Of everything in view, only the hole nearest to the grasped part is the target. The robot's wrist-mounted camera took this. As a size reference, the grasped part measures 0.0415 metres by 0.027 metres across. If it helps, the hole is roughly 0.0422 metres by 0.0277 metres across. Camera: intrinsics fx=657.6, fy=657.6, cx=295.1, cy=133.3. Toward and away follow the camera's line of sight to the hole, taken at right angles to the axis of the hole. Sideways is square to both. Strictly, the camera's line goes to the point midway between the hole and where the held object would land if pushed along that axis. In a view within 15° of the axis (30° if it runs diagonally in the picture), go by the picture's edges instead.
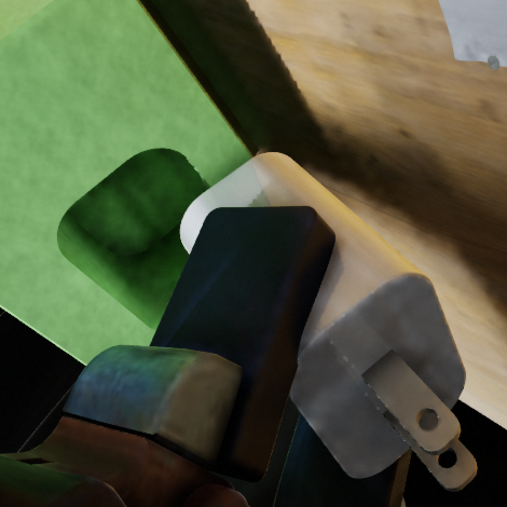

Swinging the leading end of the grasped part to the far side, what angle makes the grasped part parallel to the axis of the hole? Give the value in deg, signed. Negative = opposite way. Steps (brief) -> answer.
If it were straight, the grasped part would be seen about 46° from end-on
It's seen about 45° from end-on
Its tail end leans 46 - 45 = 1° to the near side, so its leading end points to the far side
=> -1

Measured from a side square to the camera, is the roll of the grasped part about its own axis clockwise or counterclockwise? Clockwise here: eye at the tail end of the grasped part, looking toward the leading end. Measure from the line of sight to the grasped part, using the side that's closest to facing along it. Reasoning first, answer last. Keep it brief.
Across its leading end, its midline runs from [212, 285] to [316, 205]
Square to the camera, that would run from [216, 289] to [313, 201]
So it's rolled about 7° clockwise
=> Clockwise

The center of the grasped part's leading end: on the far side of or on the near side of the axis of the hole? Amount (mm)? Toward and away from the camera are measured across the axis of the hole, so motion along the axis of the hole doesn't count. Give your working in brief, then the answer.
Leading end at [265, 244], hole at [167, 246]
Gap along the axis ≈ 3.3 mm
Pushed straight in, it lands at [258, 236]
Its miss has a component of 47.8 px to the far side
Scale that way ≈ 3.64 px/mm
Offset = 47.8 / 3.64 = 13.1 mm
=> Far side, 13.1 mm

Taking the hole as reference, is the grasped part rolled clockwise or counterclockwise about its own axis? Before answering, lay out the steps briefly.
Across its leading end, its midline runs from [212, 285] to [316, 205]
Matched to the hole, that would run from [215, 288] to [314, 201]
So it's rolled about 6° clockwise
=> Clockwise

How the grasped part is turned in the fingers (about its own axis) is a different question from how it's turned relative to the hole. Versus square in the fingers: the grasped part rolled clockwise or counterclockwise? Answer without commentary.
Clockwise

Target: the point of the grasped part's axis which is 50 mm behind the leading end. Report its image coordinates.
[423, 423]

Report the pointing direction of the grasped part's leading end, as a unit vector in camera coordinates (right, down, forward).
[-0.50, -0.40, 0.76]

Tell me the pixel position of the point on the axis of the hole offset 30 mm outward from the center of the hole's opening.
[234, 349]
